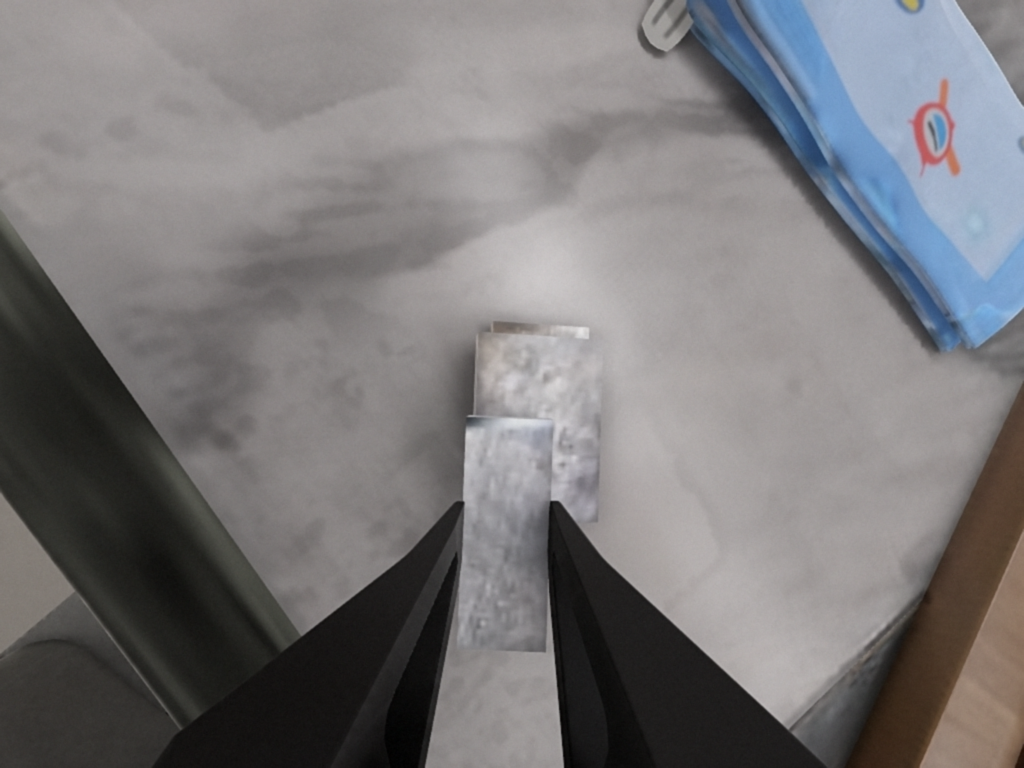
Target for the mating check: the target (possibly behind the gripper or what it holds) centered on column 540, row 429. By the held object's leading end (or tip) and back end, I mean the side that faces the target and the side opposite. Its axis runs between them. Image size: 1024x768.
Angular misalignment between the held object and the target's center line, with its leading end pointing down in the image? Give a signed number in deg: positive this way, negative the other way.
1

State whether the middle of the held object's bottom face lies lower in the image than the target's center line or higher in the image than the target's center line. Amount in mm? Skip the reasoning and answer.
31 mm lower

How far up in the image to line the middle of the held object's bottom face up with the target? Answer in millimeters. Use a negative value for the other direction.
31

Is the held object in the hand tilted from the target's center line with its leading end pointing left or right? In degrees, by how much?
11 deg right

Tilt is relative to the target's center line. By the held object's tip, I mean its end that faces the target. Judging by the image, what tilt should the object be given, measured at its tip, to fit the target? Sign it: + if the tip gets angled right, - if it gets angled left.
-11°

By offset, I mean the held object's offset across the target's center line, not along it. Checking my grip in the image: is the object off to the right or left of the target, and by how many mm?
Left, 15 mm

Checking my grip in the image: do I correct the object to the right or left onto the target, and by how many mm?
Right, 15 mm

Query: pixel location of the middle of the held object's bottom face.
(506, 523)

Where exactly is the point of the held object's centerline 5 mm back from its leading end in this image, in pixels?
(505, 529)

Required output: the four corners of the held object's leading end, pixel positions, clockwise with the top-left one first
(469, 415), (550, 418), (543, 634), (460, 630)

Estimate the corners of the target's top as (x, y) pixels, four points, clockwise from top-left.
(477, 330), (603, 339), (599, 523), (470, 528)

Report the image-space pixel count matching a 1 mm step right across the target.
2.5

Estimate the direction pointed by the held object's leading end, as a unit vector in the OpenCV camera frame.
[0.01, 0.03, 1.00]

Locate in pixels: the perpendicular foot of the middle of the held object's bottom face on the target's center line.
(547, 433)

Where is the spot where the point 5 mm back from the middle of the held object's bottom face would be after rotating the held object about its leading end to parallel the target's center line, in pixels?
(508, 529)

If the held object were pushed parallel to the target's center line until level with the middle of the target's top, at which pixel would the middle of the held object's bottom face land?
(501, 512)

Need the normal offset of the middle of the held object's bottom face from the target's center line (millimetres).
34
